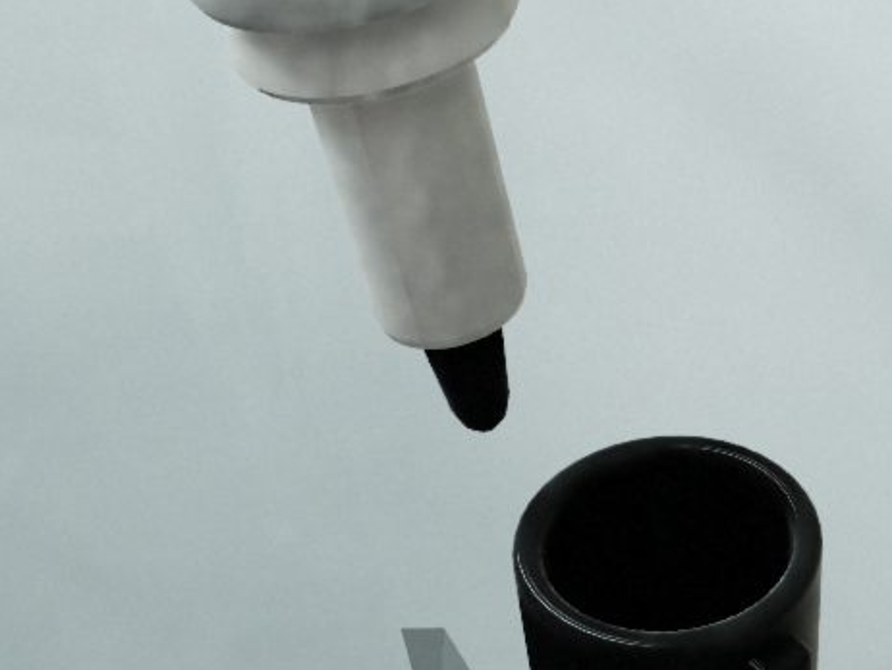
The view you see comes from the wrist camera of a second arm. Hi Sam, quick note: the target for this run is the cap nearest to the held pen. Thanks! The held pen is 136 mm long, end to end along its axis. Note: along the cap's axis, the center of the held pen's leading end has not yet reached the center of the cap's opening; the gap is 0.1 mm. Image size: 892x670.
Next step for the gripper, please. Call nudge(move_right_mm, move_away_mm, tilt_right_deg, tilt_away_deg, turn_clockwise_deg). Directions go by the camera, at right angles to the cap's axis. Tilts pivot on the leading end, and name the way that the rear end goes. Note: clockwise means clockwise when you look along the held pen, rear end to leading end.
nudge(8.1, -8.7, 8, -2, 0)

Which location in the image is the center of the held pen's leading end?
(487, 426)

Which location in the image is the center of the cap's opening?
(667, 533)

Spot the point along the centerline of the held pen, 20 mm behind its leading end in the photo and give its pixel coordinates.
(391, 78)

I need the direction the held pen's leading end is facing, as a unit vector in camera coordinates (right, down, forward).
[0.15, 0.85, 0.50]

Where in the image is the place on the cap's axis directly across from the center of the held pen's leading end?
(667, 531)

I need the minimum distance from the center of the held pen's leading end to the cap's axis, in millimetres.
11.9 mm
